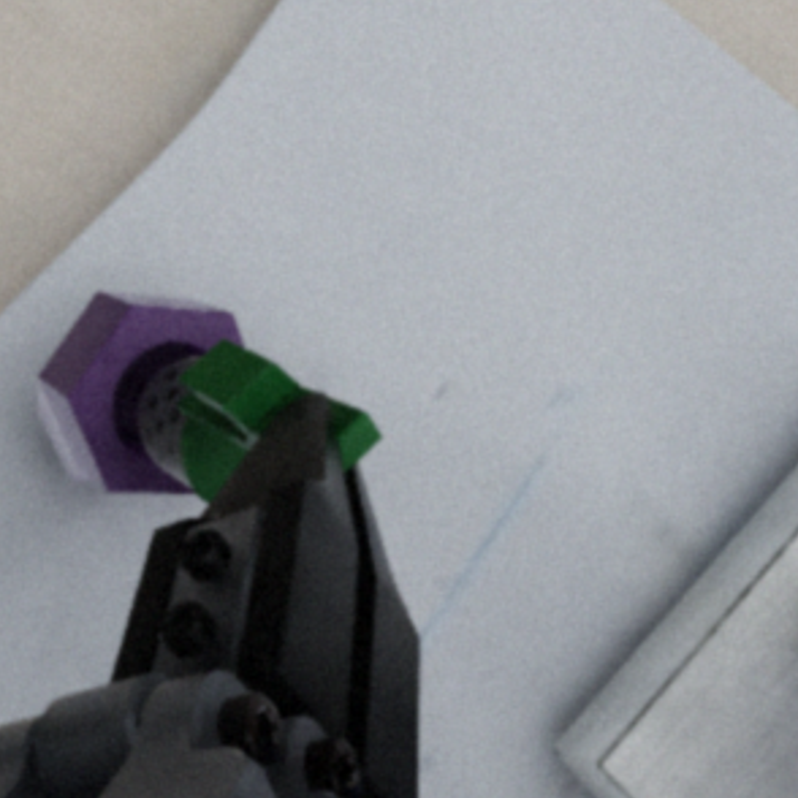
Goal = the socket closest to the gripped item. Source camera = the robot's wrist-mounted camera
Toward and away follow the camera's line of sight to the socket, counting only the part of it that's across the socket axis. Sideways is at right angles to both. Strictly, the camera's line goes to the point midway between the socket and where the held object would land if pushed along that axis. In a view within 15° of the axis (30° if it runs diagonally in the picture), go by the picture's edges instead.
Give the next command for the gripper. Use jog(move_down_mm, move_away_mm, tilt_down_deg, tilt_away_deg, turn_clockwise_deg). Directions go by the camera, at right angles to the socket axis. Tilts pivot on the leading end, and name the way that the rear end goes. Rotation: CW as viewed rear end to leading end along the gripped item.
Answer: jog(0.2, -2.1, 1, 0, 0)
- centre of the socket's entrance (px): [171, 404]
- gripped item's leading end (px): [184, 410]
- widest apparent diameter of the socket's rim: 127 px
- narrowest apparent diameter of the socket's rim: 112 px
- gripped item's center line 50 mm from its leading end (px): [319, 482]
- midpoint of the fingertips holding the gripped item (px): [315, 399]
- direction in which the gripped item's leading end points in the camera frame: [-0.41, -0.25, 0.88]
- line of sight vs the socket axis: 28°
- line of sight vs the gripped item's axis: 28°
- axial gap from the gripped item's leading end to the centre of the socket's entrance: 2.1 mm
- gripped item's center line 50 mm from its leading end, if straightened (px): [317, 486]
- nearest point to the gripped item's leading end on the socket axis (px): [176, 406]
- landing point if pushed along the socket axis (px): [180, 407]
